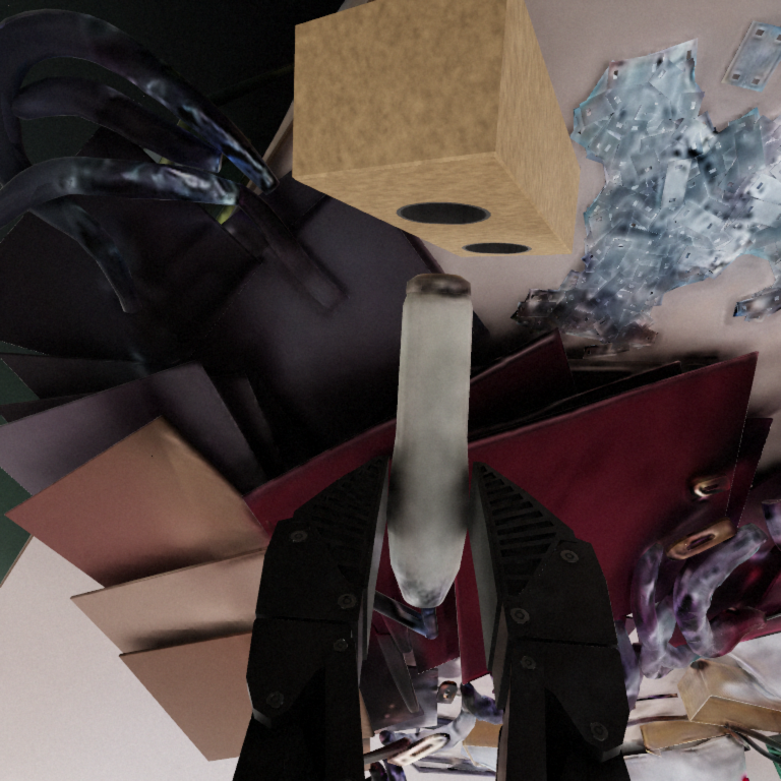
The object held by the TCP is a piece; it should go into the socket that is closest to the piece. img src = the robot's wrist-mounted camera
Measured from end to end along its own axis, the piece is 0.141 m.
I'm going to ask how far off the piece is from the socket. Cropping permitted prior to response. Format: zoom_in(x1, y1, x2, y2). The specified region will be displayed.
zoom_in(290, 170, 680, 560)
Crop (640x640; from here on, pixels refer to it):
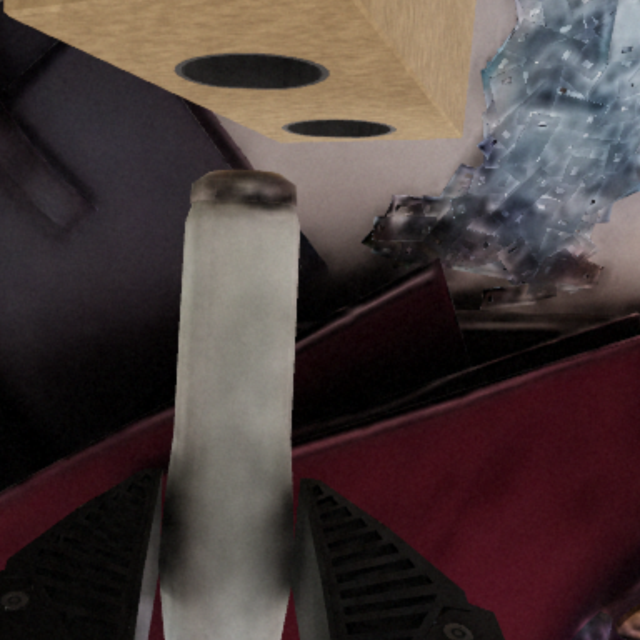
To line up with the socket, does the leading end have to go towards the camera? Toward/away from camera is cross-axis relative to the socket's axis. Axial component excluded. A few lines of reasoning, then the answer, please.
Leading end at [244, 174], socket at [251, 73]
Gap along the axis ≈ 19.8 mm
Pushed straight in, it lands at [250, 80]
Its miss has a component of 7.3 px away from the camera
Scale that way ≈ 1.12 px/mm
Offset = 7.3 / 1.12 = 6.5 mm
=> yes
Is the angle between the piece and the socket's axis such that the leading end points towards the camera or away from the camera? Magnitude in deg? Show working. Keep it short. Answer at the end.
If it were straight, the piece would be seen about 84° from end-on
It's seen about 83° from end-on
Its rear end leans 84 - 83 = 1° towards the camera, so its leading end points away from the camera
=> 1 degree away
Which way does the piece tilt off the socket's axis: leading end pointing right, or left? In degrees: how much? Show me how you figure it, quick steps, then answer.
Leading end at [244, 174]
50 mm back along its center line: [233, 399]
If it were straight, that would be at [230, 398]
The difference has a component of 3.0 px right
At about 4.4 px/mm, that's 3.0 / 4.4 = 0.7 mm
Its rear end leans asin(0.7 / 50) = 1° that way, so its leading end points left
=> 1 degree left
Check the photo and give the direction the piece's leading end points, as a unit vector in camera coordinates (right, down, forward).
[0.04, -0.99, -0.12]
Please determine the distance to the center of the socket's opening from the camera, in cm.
17.1 cm
